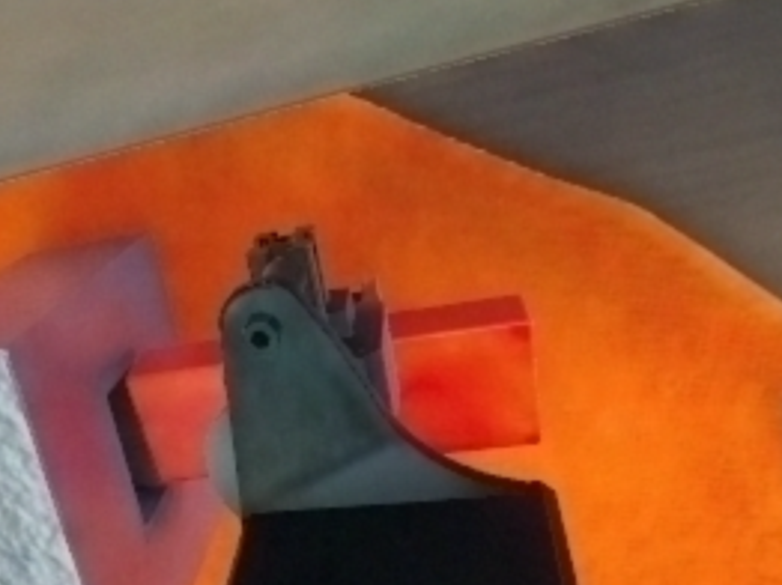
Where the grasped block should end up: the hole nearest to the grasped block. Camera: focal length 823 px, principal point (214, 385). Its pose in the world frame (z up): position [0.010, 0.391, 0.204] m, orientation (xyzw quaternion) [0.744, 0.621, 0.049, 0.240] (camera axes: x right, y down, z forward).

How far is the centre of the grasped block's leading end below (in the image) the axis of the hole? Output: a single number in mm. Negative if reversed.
-6
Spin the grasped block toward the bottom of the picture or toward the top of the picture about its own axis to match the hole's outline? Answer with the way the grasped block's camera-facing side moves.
Up
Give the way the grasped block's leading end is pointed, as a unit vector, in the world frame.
[0.00, -1.00, 0.03]
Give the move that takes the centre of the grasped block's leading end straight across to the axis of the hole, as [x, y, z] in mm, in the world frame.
[3.1, 0.0, 7.5]
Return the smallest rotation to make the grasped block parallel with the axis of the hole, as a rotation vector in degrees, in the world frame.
[2, 0, 0]
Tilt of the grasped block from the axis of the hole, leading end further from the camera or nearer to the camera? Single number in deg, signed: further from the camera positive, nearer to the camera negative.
-1
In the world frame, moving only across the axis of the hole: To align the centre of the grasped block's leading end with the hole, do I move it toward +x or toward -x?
+x
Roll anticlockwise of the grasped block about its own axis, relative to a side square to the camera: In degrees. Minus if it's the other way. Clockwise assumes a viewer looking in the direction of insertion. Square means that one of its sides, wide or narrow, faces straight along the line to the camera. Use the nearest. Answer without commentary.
28
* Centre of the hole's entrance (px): (139, 444)
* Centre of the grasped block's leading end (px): (148, 417)
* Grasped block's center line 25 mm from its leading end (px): (250, 404)
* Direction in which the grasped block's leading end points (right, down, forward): [-0.95, 0.13, 0.27]
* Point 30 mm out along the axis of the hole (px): (264, 431)
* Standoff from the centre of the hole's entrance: 1 mm
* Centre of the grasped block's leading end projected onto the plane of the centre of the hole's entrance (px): (145, 417)
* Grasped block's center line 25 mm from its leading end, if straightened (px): (249, 406)
